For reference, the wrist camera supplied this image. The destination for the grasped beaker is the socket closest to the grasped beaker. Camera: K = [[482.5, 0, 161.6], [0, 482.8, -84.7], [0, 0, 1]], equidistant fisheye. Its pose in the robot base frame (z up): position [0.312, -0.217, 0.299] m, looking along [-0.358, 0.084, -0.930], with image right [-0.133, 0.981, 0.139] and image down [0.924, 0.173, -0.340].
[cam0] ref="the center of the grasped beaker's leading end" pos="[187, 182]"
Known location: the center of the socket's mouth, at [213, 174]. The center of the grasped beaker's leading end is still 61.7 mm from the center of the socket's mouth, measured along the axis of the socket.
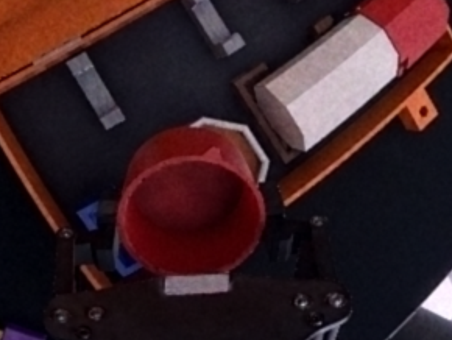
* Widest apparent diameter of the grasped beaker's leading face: 122 px
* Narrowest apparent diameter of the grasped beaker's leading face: 107 px
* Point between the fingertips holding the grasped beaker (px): [189, 208]
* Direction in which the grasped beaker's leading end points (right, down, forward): [0.02, 0.17, 0.98]
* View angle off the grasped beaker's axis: 22 deg
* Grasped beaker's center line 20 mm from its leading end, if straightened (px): [197, 191]
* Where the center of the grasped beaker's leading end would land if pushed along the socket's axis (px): [167, 162]
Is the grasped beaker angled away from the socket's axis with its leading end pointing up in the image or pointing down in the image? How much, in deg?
Up, 10 deg
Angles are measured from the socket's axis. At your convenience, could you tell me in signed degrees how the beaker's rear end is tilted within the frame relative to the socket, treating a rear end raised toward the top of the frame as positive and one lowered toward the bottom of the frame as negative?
-10°
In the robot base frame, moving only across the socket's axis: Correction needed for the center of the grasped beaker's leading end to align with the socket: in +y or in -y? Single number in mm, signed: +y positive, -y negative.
+28
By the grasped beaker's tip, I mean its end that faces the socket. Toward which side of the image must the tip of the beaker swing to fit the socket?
Left
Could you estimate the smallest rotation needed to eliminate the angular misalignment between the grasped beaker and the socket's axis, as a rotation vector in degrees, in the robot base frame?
[-8, -11, 0]
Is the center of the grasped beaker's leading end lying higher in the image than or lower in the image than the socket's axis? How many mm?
Higher, 9 mm
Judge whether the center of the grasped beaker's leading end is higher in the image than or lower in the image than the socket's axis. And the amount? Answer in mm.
Higher, 9 mm
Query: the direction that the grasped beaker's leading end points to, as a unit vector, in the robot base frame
[-0.20, 0.13, -0.97]
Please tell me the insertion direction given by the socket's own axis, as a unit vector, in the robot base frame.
[0.00, 0.00, -1.00]
